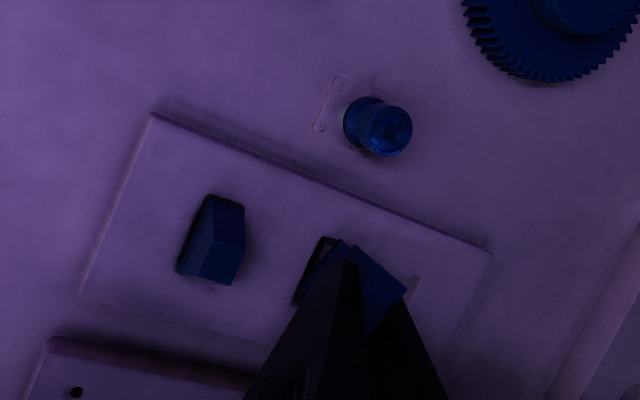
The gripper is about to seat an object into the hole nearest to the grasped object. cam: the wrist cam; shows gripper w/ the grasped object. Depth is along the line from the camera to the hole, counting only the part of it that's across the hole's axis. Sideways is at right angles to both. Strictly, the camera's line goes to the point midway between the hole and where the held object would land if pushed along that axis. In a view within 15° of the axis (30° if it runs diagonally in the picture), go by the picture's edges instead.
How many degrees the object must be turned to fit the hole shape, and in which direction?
17° counterclockwise
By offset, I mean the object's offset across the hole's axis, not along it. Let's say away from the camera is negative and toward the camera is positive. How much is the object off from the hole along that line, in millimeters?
+2.5 mm
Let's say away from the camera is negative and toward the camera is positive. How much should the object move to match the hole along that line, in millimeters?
-2.5 mm
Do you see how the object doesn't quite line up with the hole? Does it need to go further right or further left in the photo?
It needs to go further left.
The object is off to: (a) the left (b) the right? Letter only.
b
